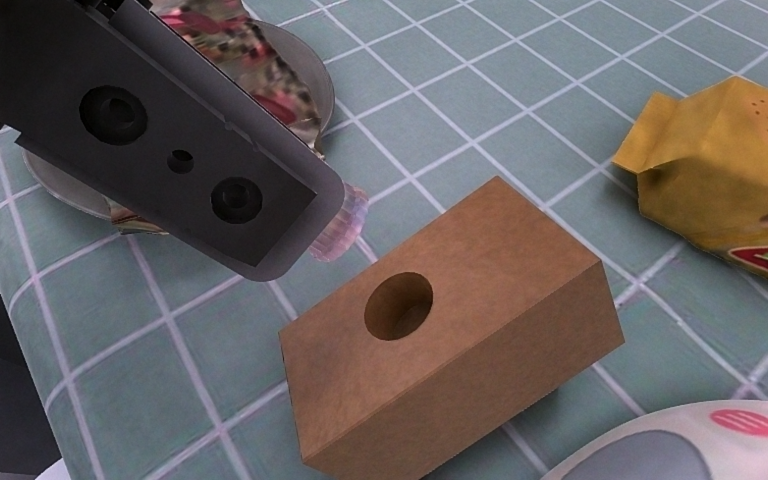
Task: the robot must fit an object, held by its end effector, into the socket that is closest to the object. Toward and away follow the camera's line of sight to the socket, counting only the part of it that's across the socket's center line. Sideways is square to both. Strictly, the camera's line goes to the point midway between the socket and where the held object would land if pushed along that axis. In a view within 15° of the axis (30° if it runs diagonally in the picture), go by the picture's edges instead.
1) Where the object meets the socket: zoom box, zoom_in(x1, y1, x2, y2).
zoom_in(240, 100, 520, 380)
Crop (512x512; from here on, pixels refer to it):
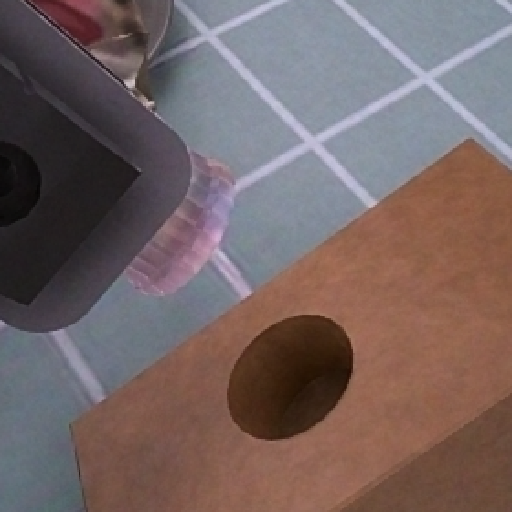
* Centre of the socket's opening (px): (288, 374)
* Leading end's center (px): (190, 232)
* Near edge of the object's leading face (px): (211, 259)
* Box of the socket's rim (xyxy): [226, 314, 353, 440]
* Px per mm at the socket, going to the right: 7.6
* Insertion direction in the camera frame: [0.49, 0.60, 0.63]
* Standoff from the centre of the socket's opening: 27 mm
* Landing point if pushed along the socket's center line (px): (303, 359)

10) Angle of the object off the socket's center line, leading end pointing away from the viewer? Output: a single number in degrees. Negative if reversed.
-10

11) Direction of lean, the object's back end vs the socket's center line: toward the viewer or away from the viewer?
Away

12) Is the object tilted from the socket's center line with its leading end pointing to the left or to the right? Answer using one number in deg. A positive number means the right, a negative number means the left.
15

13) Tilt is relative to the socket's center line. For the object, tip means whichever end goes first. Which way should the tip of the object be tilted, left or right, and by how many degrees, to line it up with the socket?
Left, 15 degrees
